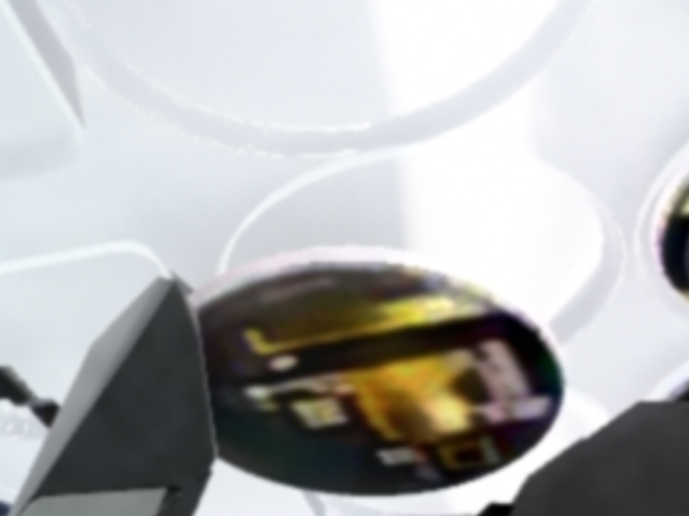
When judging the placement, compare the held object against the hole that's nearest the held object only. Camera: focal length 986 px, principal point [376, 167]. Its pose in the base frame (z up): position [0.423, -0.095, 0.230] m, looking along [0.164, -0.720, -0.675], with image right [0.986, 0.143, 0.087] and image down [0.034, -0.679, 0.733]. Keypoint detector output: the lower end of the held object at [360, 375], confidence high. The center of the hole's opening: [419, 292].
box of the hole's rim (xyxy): [219, 158, 619, 394]

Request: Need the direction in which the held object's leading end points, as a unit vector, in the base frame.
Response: [0.13, -0.04, -0.99]
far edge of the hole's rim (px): [426, 392]
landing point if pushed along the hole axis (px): [353, 293]

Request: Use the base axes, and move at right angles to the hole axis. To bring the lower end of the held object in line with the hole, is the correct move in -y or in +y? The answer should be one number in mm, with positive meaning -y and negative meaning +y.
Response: -0.5

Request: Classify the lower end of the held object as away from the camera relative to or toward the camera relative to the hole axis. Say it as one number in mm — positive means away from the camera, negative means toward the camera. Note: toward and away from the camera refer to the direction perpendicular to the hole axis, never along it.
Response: -1.3

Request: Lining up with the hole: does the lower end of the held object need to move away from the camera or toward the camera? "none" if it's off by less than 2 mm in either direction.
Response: none

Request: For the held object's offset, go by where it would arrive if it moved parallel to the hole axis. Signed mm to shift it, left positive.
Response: -8.0 mm

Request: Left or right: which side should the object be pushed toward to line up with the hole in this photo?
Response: right
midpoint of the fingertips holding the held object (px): [364, 365]
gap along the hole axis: 11.4 mm

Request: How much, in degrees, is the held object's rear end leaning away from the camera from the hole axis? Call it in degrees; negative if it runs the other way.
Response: -4

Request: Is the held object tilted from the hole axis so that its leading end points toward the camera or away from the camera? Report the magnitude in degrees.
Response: away, 4 degrees

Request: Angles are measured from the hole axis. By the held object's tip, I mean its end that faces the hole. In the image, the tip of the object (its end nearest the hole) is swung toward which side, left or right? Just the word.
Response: right

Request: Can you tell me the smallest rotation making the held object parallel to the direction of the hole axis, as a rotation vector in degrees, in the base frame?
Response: [2, 7, 0]
